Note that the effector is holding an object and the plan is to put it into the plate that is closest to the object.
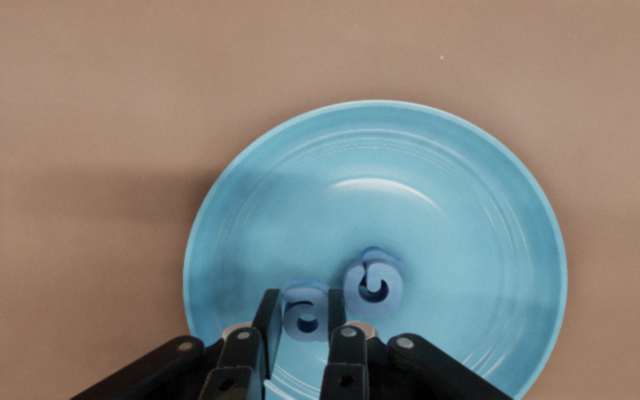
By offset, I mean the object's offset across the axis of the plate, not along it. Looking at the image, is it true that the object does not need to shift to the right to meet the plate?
No
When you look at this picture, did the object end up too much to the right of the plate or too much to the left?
left
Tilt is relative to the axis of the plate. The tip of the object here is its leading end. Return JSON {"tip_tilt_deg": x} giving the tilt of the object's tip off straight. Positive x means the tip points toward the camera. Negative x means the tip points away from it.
{"tip_tilt_deg": 15}
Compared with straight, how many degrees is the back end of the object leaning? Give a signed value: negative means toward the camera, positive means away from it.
+15°
